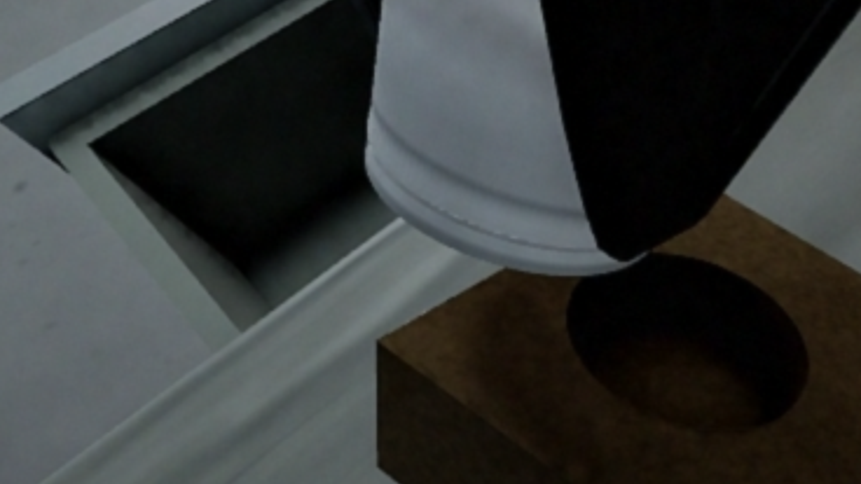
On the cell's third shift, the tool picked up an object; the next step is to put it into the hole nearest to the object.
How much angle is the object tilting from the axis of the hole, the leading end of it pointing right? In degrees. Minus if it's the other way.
-5
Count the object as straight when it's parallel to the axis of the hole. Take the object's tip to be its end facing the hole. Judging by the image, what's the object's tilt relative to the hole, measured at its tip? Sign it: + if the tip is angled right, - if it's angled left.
-5°
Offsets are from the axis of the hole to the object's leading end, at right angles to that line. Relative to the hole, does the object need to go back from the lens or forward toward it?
Back from the lens, 7 mm.
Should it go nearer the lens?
No
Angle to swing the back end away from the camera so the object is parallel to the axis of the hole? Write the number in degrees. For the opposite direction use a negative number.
-6
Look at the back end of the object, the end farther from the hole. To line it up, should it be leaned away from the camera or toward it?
Toward it
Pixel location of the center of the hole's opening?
(692, 332)
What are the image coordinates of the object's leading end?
(521, 189)
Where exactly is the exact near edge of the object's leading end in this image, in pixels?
(481, 261)
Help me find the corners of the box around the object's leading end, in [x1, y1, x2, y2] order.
[364, 117, 656, 277]
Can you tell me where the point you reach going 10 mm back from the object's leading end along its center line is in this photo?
(543, 109)
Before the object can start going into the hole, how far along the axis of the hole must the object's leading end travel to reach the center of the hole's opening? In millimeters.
20 mm
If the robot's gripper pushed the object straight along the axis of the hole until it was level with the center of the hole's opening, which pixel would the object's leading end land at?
(503, 316)
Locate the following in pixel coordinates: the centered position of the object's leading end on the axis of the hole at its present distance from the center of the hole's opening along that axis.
(735, 219)
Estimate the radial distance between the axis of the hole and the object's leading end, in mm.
26 mm
